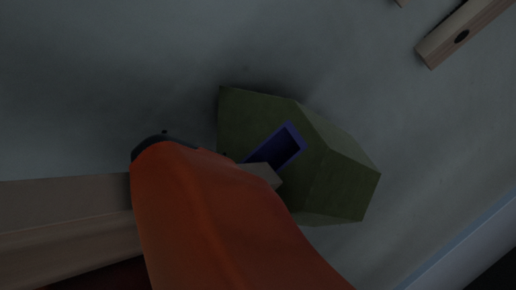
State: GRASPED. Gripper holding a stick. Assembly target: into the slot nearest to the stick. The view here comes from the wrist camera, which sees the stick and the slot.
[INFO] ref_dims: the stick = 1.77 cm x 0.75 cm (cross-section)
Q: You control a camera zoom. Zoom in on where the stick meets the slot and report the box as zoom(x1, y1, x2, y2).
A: zoom(120, 50, 360, 290)
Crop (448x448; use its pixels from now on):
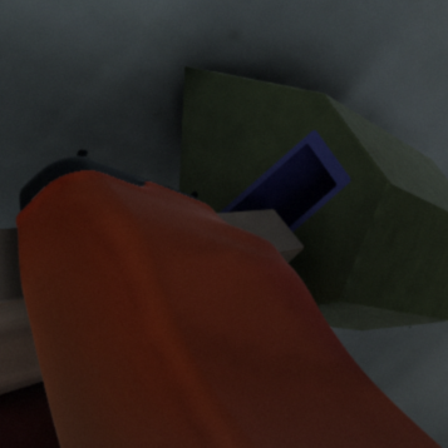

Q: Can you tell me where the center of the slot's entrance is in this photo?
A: (276, 204)

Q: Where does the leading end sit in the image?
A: (247, 267)

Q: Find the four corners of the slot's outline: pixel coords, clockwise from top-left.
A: (218, 221), (307, 142), (337, 185), (245, 264)

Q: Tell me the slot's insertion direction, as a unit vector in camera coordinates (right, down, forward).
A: [0.49, 0.19, 0.85]

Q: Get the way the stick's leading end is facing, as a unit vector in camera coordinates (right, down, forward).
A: [0.40, 0.00, 0.91]

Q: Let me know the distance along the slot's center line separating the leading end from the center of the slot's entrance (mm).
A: 4 mm

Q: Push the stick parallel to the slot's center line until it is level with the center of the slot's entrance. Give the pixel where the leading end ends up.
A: (261, 269)

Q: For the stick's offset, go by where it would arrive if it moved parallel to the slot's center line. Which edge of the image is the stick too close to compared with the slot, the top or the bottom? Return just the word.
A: bottom

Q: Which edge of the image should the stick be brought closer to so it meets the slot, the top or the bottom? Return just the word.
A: top

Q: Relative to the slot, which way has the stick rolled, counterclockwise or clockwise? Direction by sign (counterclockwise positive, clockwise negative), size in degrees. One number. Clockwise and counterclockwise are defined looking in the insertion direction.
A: 1.8

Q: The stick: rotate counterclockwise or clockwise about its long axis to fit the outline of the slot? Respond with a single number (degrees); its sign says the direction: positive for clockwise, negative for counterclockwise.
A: 1.8

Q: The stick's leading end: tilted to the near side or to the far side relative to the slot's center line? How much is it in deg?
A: Far side, 8.0°

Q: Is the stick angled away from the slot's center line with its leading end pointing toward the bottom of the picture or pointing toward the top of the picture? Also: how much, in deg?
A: Up, 9.1°

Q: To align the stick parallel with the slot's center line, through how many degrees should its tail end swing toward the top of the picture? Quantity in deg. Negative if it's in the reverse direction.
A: 9.1

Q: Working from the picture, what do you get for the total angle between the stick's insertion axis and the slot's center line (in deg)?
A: 12.1°
